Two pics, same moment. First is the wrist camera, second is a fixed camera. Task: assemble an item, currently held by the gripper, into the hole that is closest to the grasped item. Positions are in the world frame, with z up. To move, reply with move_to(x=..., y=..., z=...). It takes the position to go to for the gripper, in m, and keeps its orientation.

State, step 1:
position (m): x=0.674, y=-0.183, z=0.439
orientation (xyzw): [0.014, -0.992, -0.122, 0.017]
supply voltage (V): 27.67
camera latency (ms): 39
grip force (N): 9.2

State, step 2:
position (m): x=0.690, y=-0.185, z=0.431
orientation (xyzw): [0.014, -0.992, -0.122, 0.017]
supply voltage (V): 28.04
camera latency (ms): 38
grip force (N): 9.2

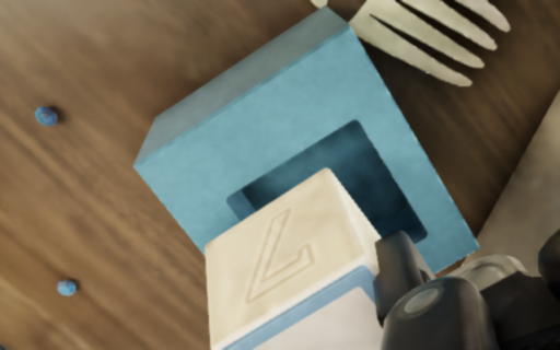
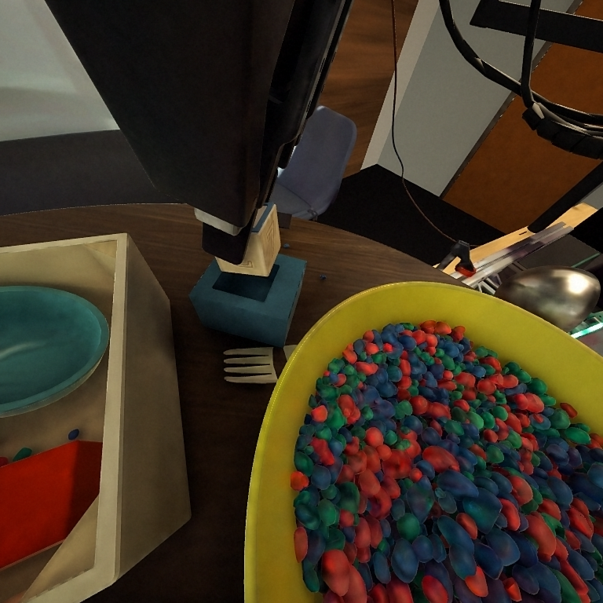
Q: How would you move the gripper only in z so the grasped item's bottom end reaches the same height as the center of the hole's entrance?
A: move_to(x=0.690, y=-0.185, z=0.422)
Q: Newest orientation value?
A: [0.014, -0.992, -0.122, 0.017]
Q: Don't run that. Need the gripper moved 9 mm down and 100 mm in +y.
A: move_to(x=0.690, y=-0.085, z=0.422)
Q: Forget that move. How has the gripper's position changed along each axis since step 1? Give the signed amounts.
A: x=0.016, y=-0.002, z=-0.008
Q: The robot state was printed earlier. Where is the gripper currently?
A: x=0.690, y=-0.185, z=0.431
